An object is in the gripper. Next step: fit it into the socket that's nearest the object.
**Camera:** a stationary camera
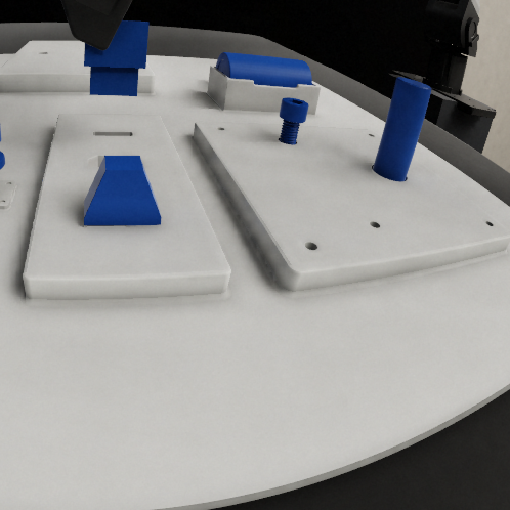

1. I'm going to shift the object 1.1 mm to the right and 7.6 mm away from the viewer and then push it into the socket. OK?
No. That move goes the wrong way. Tilt the object's top 4 deg toward the viewer, pivoting on its bottom. Move the object 1.1 mm to the right and 7.6 mm toward the viewer. Then guide it straight in.
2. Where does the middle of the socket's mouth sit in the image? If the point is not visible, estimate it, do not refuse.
(113, 160)
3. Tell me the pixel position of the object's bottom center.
(113, 93)
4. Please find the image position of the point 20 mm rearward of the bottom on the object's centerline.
(116, 37)
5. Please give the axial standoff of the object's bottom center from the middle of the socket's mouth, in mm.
23.1 mm
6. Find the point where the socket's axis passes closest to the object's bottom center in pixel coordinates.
(116, 99)
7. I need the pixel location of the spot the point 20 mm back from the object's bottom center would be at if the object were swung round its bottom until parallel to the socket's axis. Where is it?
(115, 38)
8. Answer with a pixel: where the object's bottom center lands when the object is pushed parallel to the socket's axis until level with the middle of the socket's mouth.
(111, 152)
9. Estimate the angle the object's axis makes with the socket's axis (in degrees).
4 deg
